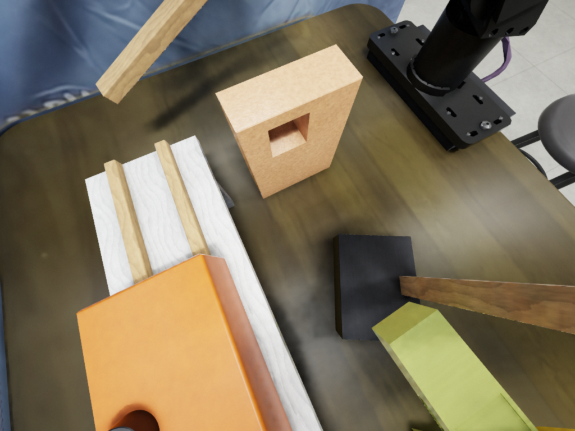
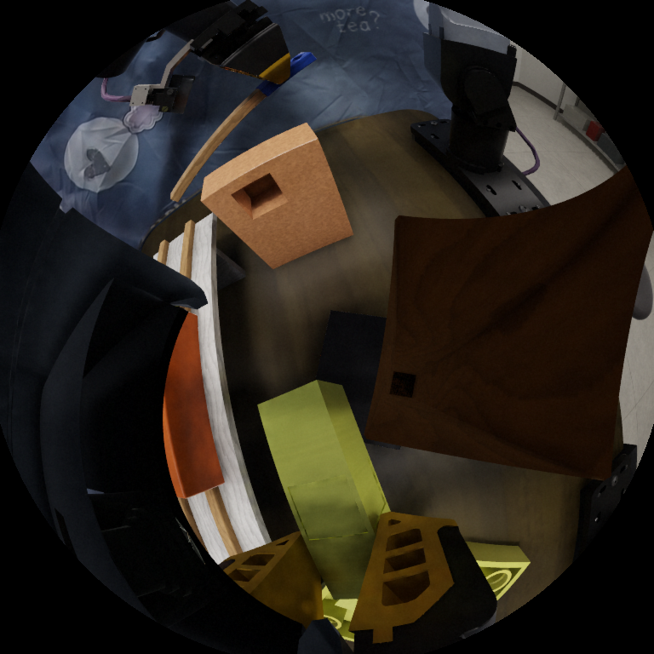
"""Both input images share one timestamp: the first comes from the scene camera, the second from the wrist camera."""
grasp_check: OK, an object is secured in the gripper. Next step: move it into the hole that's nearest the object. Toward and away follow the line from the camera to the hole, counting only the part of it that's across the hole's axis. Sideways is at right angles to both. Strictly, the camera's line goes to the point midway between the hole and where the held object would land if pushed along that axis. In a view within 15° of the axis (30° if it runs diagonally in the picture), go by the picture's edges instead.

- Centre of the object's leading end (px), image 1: [400, 320]
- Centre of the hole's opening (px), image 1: [289, 137]
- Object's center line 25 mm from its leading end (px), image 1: [434, 366]
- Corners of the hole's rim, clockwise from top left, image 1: [267, 130], [309, 112], [306, 142], [272, 157]
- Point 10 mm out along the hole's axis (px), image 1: [295, 147]
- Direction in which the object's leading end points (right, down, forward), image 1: [-0.53, -0.79, 0.32]
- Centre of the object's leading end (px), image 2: [302, 395]
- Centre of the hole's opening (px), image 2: [260, 197]
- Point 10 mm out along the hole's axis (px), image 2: [261, 205]
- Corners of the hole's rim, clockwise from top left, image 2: [230, 194], [269, 172], [288, 201], [253, 219]
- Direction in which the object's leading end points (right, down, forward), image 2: [-0.33, -0.84, 0.42]
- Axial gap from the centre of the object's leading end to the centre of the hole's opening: 137 mm
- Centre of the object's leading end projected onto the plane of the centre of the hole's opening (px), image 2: [260, 197]
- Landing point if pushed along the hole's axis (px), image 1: [289, 137]
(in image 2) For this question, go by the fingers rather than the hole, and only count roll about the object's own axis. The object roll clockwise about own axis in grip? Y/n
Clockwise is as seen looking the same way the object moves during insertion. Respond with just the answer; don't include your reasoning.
No
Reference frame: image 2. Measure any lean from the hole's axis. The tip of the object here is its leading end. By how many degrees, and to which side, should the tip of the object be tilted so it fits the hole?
3° to the right
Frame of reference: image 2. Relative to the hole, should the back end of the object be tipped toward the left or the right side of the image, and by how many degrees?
Toward the left side, 3 degrees
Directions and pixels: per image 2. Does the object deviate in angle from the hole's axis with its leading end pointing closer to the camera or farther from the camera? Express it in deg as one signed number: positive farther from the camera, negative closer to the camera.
7
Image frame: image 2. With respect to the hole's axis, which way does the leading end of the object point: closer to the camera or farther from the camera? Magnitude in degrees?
7° farther
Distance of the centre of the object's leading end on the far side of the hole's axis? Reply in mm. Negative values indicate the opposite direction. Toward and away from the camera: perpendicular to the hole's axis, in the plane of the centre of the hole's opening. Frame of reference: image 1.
0
